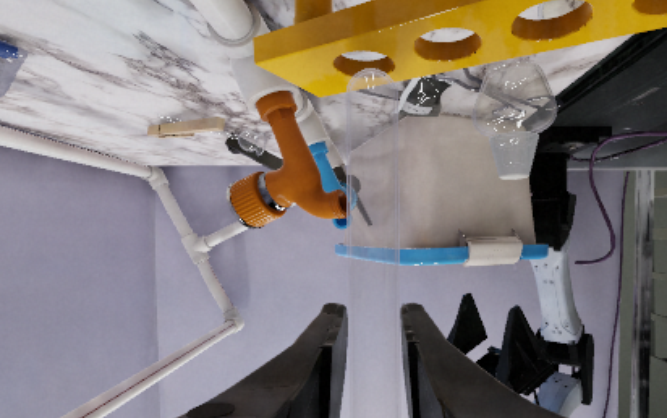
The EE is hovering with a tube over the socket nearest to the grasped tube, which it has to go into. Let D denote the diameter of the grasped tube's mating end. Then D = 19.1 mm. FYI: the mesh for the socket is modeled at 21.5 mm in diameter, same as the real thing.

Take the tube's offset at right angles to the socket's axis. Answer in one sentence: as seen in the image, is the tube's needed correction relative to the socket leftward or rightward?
Its needed correction is leftward.
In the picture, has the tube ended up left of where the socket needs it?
No
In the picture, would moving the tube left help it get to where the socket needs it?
Yes
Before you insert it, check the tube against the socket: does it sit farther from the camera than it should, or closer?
Farther
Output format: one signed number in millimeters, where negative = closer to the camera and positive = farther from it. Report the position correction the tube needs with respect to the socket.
-3.3
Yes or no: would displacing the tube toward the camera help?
Yes
